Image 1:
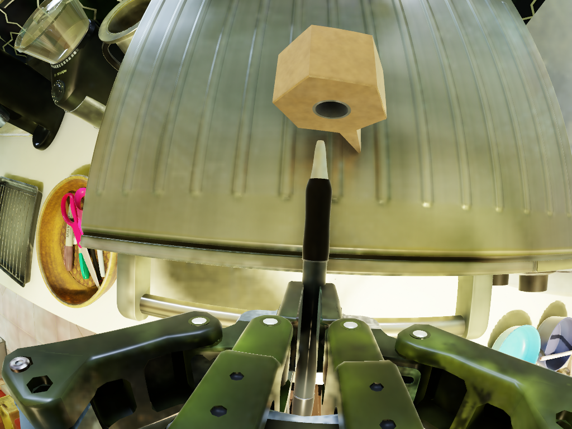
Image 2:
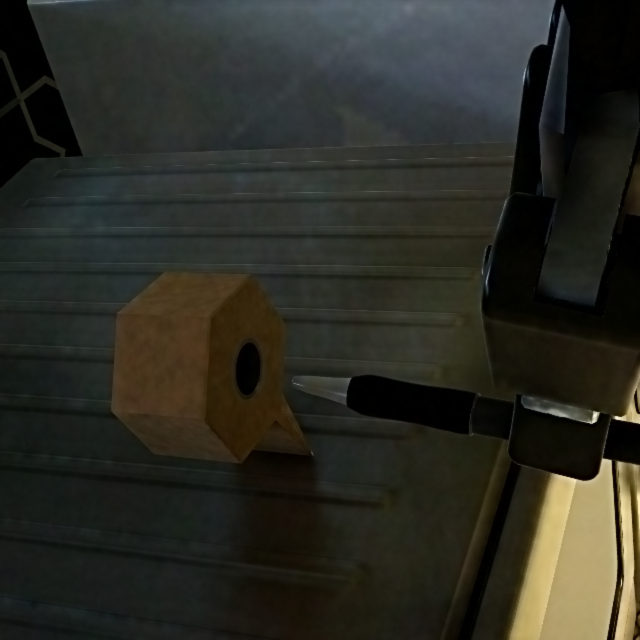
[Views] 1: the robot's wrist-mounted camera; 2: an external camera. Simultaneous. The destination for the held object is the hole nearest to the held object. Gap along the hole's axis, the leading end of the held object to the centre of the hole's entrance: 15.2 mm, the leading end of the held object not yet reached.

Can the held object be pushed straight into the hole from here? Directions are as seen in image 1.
No. Tilt the held object's rear end 9° toward the camera, pivoting on its leading end. Shift the held object 4.2 mm right. Then slide it straight in.
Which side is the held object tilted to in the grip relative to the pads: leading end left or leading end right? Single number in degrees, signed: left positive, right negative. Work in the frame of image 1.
0
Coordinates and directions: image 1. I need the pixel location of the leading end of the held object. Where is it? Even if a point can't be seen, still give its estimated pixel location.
(320, 140)
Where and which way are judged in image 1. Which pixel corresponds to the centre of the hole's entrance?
(331, 110)
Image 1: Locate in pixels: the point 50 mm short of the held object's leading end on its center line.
(314, 263)
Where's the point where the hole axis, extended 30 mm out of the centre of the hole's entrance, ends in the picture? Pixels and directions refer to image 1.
(329, 176)
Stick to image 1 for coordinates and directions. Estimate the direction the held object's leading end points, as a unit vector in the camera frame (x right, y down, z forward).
[0.05, -1.00, -0.02]
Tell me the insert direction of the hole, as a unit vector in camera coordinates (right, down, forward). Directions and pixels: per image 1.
[0.08, -0.99, 0.13]
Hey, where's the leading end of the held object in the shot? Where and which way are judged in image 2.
(293, 381)
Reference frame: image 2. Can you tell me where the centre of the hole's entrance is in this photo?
(248, 368)
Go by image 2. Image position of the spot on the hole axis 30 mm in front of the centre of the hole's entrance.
(350, 375)
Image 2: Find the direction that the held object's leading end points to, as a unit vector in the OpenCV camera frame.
[-0.94, -0.15, 0.30]
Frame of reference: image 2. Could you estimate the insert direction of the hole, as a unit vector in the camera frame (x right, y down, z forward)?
[-0.91, -0.04, 0.41]
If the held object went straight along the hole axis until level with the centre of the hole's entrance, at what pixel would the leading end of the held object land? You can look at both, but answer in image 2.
(241, 377)
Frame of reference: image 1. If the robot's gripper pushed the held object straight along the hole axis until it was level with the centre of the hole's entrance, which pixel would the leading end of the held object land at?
(322, 109)
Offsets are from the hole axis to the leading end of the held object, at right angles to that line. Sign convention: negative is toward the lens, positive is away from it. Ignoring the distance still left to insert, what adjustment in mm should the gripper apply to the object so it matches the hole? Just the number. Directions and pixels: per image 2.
3.3
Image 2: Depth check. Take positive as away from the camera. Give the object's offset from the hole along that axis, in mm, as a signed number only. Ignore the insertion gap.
-3.3
